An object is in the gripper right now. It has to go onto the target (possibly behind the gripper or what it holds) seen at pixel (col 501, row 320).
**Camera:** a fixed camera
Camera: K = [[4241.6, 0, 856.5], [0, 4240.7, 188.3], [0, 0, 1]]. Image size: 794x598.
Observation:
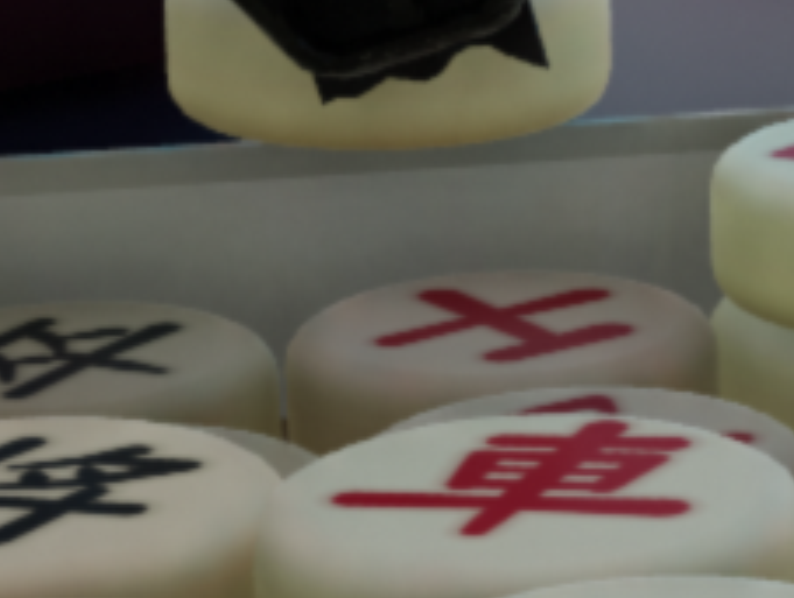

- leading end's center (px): [391, 105]
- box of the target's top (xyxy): [288, 264, 711, 383]
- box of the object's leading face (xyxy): [171, 58, 607, 157]
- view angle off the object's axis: 76.9 degrees
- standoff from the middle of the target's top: 13.6 mm
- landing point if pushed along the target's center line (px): [400, 320]

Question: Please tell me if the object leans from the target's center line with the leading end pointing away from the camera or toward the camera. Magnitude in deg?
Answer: toward, 0.2 degrees

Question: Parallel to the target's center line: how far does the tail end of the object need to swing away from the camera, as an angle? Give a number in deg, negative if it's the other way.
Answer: -0.2
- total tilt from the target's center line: 1.0 degrees
